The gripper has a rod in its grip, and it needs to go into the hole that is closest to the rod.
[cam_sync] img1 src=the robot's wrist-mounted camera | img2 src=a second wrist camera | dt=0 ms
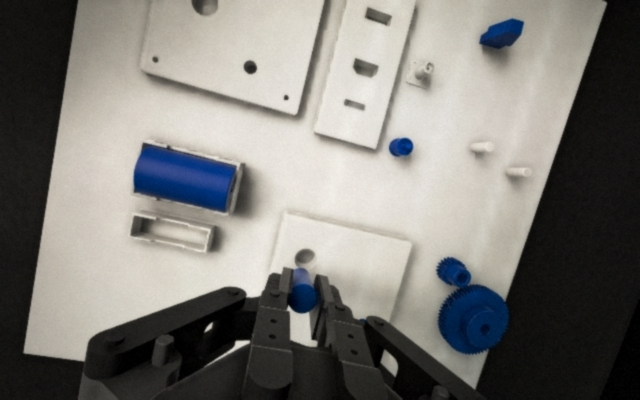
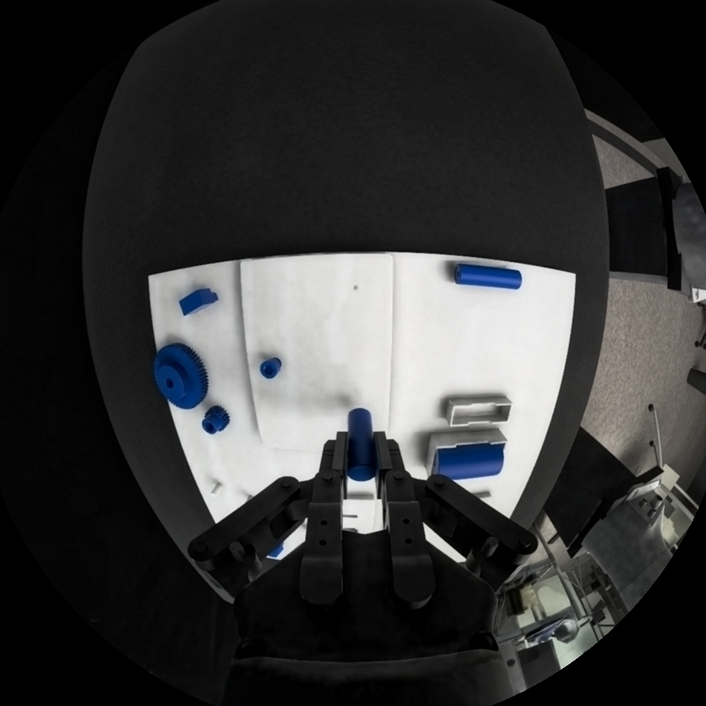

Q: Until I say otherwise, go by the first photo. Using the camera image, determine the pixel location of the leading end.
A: (299, 279)
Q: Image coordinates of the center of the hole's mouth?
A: (305, 259)
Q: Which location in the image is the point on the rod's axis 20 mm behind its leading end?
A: (300, 285)
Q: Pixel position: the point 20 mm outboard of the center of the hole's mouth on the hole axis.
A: (307, 269)
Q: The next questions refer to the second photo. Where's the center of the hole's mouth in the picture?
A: (356, 419)
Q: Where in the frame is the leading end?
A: (359, 416)
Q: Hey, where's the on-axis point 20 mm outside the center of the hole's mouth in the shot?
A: (355, 434)
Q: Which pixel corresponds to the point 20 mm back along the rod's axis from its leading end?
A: (360, 437)
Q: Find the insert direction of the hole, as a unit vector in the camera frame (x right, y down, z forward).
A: [0.06, -0.27, 0.96]
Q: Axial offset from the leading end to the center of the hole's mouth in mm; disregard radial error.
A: 14 mm
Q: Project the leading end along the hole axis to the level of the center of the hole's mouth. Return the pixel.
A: (360, 407)
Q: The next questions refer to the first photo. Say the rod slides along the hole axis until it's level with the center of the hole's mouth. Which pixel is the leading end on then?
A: (298, 271)
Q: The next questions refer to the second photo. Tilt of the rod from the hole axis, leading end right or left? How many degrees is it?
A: 4° left
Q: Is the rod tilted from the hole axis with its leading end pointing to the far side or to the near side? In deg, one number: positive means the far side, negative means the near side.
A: -10
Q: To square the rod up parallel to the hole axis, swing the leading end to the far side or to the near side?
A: Far side
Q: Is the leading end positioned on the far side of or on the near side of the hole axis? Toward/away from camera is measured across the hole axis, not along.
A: Near side
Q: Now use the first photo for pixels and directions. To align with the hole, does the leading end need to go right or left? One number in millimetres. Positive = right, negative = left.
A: 7
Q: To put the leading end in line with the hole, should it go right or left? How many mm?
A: 7 mm right
